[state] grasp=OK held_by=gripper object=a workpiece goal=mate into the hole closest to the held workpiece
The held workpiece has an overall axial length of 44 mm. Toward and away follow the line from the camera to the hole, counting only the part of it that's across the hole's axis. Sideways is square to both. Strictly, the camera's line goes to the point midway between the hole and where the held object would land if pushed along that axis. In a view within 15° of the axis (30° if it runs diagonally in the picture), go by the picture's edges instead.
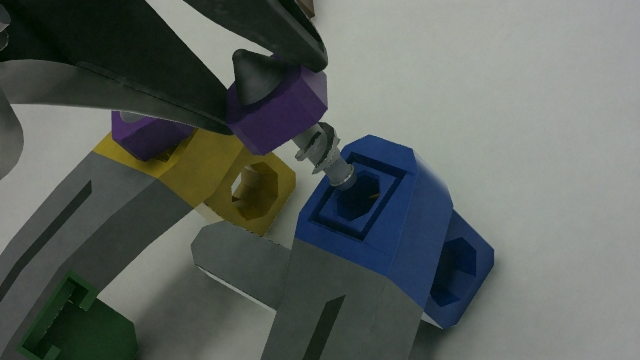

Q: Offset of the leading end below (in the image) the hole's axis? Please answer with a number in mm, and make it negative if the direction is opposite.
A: -1

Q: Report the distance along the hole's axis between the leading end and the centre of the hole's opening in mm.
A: 1 mm

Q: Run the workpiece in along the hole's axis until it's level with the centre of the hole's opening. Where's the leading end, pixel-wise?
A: (352,186)

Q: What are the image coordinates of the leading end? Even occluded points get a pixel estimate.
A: (348,183)

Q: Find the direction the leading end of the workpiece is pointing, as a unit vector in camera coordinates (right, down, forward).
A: [0.58, 0.67, 0.46]

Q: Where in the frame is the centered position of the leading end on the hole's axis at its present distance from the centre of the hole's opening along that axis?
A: (352,192)

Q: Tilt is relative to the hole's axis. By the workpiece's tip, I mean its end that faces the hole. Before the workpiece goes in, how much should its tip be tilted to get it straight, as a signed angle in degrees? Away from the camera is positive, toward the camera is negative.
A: +13°

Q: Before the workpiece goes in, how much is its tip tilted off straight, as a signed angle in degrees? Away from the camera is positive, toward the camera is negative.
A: -13°

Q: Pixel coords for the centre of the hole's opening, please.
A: (356,196)

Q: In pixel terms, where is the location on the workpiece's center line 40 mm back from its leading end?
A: (247,64)

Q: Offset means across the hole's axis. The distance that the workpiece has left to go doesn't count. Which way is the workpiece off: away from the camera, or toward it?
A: away

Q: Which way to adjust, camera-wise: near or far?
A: Near.
